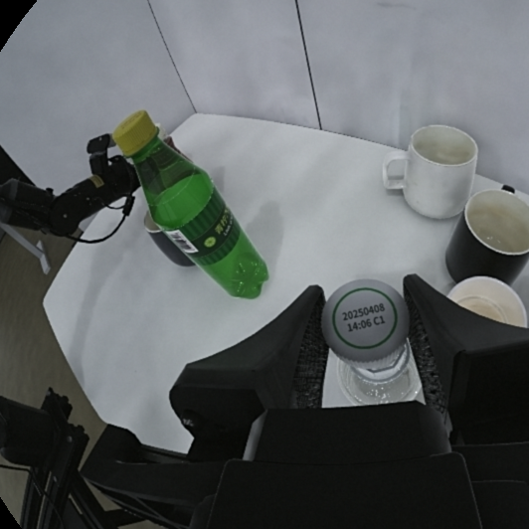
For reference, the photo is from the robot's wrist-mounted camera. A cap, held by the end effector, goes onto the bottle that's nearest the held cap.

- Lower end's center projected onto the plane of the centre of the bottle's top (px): [370, 343]
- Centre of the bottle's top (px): [377, 345]
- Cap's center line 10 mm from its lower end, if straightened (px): [365, 321]
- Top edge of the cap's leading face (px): [367, 292]
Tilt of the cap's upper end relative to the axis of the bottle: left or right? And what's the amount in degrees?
0°
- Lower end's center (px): [367, 329]
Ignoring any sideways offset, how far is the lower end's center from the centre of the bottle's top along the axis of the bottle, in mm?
Unclear from nearly end-on: about 17 to 31 mm. A look from the side would help.
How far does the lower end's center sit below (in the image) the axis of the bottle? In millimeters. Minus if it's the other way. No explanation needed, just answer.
-1.2
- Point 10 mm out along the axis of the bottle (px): [376, 340]
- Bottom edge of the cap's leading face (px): [367, 369]
